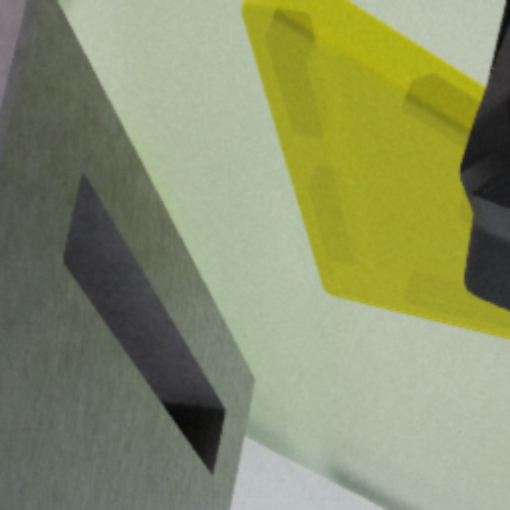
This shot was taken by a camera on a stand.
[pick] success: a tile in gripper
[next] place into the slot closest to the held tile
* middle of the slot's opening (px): [158, 348]
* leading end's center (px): [295, 152]
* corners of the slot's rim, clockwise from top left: [82, 170], [226, 410], [212, 476], [62, 260]
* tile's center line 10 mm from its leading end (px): [385, 171]
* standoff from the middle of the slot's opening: 13.1 mm
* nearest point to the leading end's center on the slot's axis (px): [271, 360]
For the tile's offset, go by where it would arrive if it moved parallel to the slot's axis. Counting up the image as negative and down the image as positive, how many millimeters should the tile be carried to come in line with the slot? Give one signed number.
+23.2 mm
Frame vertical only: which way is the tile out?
Toward the top
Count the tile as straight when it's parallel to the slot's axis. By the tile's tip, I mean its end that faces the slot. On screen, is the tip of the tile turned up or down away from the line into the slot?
up
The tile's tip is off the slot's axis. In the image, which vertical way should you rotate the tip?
Down
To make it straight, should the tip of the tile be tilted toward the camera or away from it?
The tip should be tilted 3° toward the camera.
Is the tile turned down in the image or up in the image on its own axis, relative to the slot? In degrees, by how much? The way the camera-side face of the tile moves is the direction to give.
1 degree up
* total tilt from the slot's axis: 9 degrees
